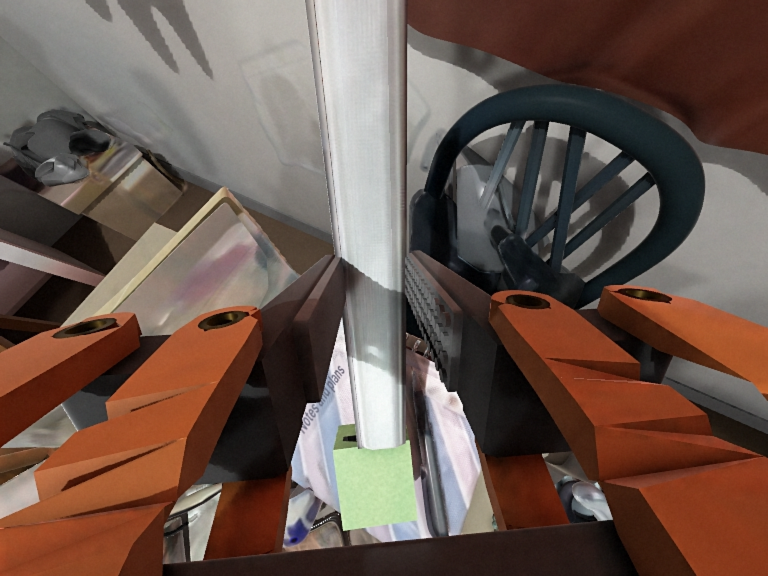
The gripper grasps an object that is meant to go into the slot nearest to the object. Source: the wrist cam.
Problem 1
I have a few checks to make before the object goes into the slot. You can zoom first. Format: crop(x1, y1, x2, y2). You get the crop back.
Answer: crop(260, 240, 500, 480)
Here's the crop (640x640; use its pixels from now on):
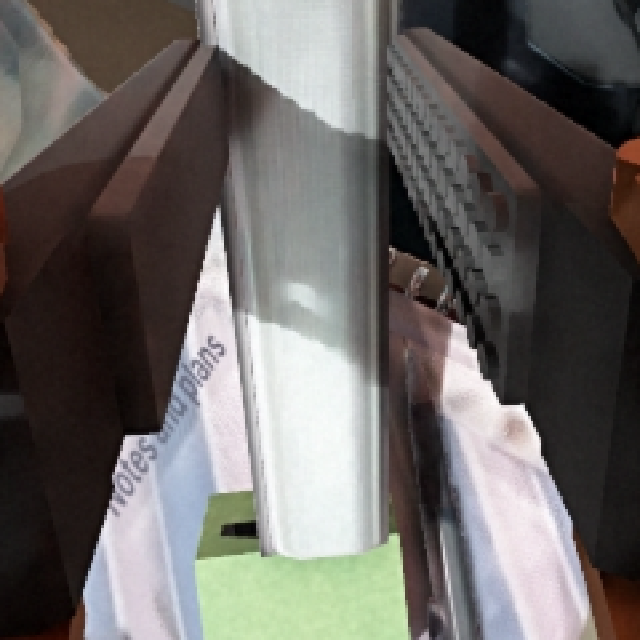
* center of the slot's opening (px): x=296, y=524
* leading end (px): x=325, y=550
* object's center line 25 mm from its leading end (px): x=321, y=478
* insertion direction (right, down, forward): [0.10, 0.99, 0.09]
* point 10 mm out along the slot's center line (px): x=292, y=488
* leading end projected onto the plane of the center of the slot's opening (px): x=326, y=562
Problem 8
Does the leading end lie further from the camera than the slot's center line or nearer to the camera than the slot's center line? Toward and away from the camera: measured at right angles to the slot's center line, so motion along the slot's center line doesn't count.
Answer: nearer
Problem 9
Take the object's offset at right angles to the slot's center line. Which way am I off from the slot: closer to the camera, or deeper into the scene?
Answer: Closer to the camera.
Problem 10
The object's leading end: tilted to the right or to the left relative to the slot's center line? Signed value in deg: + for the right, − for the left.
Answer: -2
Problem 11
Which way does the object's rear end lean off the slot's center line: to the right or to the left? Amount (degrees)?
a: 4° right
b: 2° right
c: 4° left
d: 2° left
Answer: b
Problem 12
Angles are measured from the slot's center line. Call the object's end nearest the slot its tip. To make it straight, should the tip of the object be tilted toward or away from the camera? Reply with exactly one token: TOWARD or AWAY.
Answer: TOWARD
